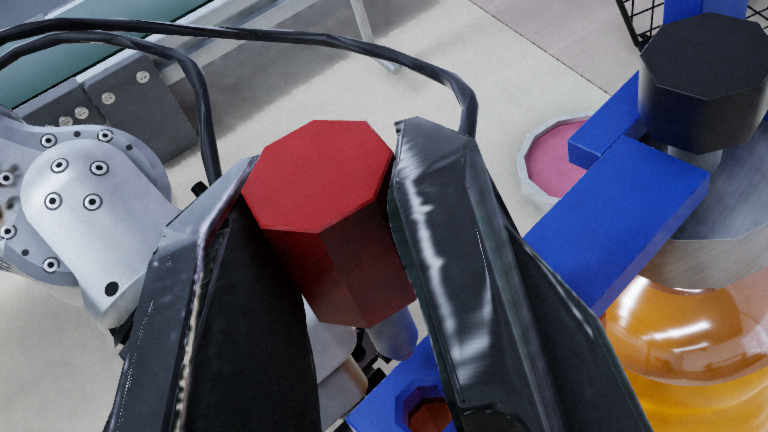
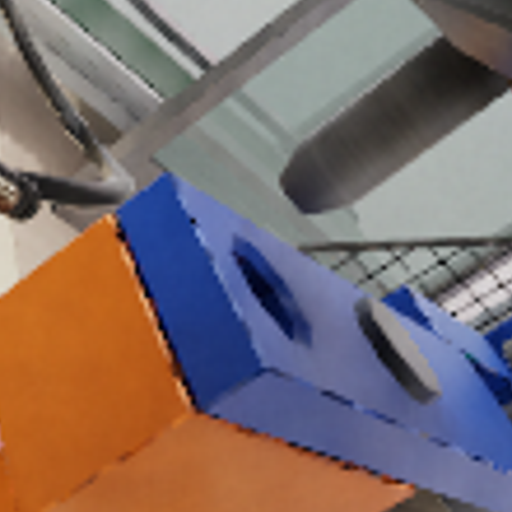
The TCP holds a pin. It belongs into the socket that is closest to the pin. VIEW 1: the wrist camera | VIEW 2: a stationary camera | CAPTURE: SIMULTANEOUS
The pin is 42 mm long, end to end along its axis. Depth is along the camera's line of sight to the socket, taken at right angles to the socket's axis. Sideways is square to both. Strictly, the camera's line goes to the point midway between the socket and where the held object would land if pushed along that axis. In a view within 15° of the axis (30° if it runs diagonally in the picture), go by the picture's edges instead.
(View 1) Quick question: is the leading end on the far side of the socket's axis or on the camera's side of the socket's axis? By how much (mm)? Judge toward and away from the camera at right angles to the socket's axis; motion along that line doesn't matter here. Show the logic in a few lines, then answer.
View 1: leading end at (402, 350), socket at (426, 407)
View 2: leading end at (292, 198), socket at (270, 289)
Let g be the gap along the axis, d the offset away from view 1's camera, and s the offset to the right in view 1
s ≈ 0.3 mm
In view 1 it looks 9.5 mm out along the axis: 0.44 g + 0.9 d = 9.5
In view 2 it looks 6.6 mm out along the axis: 0.96 g + 0.2 d + 0.18 s = 6.6
Solving: g = 5.1 mm, d = 8.0 mm
Answer: far side, 8.0 mm
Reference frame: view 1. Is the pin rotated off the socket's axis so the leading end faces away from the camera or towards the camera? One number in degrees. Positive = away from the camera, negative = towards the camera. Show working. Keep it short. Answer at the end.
Leading end at (402, 350)
30 mm back along its center line: (346, 234)
If it were straight, that would be at (350, 236)
The difference has a component of 3.0 px away from the camera
At about 5.93 px/mm, that's 3.0 / 5.93 = 0.5 mm
Its back end leans asin(0.5 / 30) = 1° that way, so its leading end points towards the camera
Answer: -1
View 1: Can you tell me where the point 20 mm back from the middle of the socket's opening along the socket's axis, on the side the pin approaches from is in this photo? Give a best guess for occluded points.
(397, 345)
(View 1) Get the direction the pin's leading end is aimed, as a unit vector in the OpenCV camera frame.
[0.26, 0.63, 0.73]
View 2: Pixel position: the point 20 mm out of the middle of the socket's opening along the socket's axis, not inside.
(464, 156)
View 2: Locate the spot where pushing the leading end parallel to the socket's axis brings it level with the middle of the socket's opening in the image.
(249, 229)
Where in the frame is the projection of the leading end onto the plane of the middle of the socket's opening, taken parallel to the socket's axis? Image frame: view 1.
(409, 365)
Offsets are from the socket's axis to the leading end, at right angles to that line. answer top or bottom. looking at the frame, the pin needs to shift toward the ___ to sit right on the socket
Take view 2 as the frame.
bottom
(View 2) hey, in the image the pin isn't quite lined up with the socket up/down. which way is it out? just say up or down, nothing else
up
